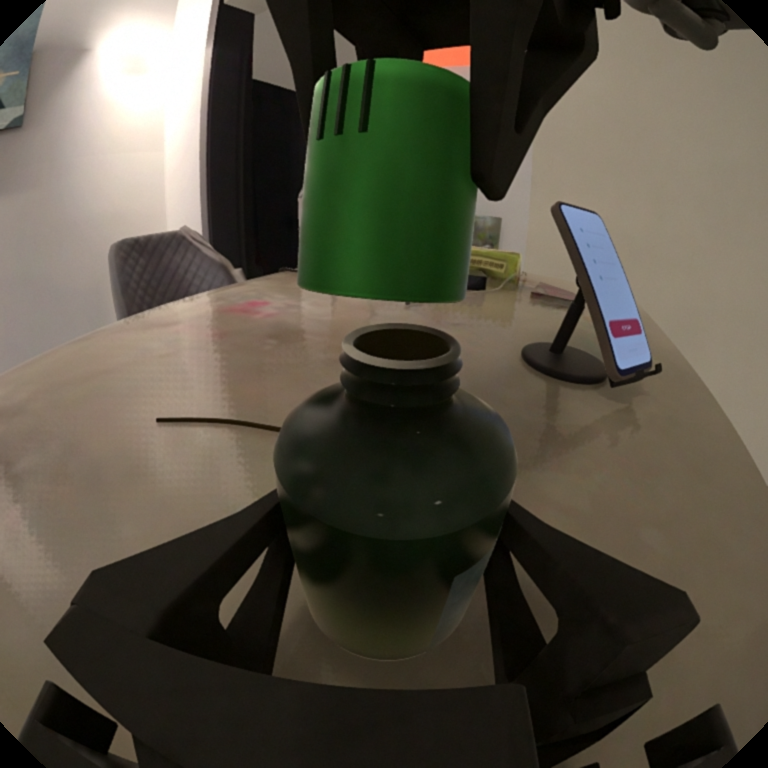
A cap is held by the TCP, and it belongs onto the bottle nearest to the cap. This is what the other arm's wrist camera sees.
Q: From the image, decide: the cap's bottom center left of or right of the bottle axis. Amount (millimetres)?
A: 4.8 mm left

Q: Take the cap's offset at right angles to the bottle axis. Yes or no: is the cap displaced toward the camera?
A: No

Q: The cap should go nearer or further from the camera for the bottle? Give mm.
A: Nearer, 6.6 mm.

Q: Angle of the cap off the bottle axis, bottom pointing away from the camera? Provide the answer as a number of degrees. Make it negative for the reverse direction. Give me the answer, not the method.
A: -6

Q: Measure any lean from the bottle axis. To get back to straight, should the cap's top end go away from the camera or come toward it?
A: Toward

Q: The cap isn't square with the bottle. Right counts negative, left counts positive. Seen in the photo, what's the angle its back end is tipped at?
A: -3°

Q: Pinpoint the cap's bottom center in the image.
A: (381, 289)

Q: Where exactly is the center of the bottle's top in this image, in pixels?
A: (402, 339)

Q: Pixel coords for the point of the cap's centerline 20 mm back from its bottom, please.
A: (389, 199)

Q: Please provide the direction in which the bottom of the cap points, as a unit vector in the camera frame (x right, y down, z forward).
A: [-0.09, 0.93, 0.37]

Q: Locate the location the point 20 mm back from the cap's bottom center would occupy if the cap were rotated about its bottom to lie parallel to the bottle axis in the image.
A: (383, 197)

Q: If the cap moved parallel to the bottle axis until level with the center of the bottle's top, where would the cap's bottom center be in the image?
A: (380, 328)
